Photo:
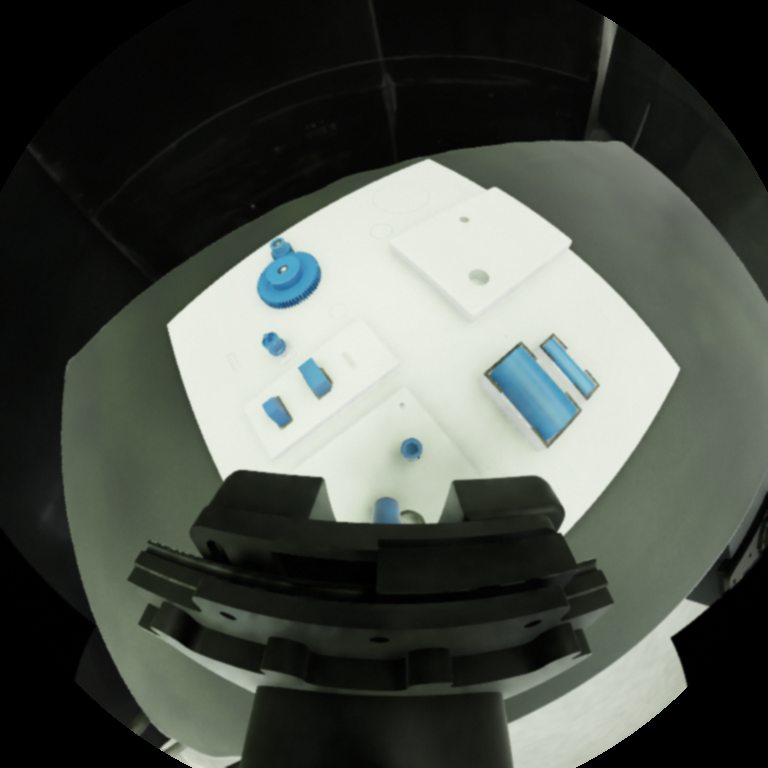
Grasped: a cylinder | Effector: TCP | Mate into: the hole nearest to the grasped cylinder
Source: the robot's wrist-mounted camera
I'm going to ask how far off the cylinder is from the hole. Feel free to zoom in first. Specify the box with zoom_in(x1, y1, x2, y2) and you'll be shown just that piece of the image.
zoom_in(330, 470, 440, 580)
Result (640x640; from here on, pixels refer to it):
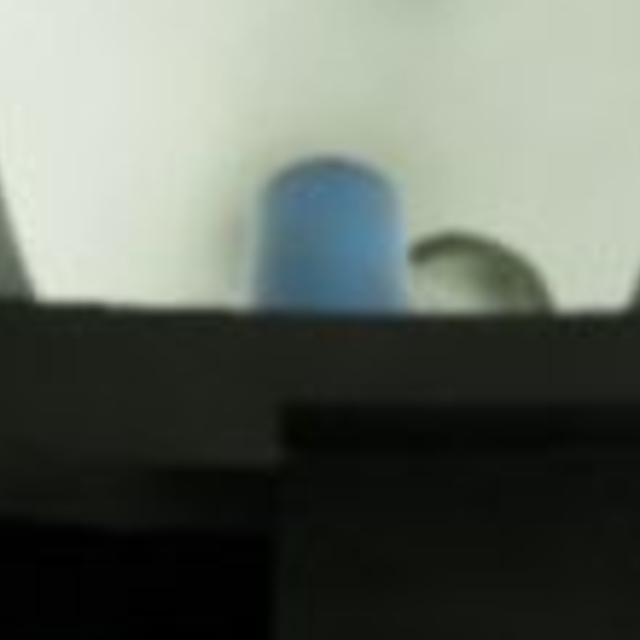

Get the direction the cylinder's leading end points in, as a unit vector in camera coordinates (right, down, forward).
[0.02, -0.16, 0.99]

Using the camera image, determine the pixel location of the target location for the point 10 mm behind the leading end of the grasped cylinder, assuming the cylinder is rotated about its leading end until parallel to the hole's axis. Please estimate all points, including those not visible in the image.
[317, 228]

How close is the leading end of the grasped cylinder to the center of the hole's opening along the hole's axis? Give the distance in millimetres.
Unclear from nearly end-on: about 0 to 12 mm. A look from the side would settle it.

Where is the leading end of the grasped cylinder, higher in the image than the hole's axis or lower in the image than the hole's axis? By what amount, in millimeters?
13 mm higher

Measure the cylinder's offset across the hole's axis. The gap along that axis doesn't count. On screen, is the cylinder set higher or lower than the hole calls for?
higher

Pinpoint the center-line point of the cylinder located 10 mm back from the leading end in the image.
[327, 271]

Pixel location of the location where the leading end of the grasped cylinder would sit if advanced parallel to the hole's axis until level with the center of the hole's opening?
[336, 213]

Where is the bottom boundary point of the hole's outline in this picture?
[457, 404]

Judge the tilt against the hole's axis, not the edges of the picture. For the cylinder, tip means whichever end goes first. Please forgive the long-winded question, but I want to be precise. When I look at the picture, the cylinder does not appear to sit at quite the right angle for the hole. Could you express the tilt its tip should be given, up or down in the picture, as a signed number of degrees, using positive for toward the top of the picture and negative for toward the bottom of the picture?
-28°

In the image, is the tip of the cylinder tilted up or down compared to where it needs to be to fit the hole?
up

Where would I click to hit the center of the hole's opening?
[457, 329]

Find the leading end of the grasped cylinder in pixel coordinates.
[328, 219]

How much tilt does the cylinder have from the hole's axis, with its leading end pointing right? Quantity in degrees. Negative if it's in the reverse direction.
-5

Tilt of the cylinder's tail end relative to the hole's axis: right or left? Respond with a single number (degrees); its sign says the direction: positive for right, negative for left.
5
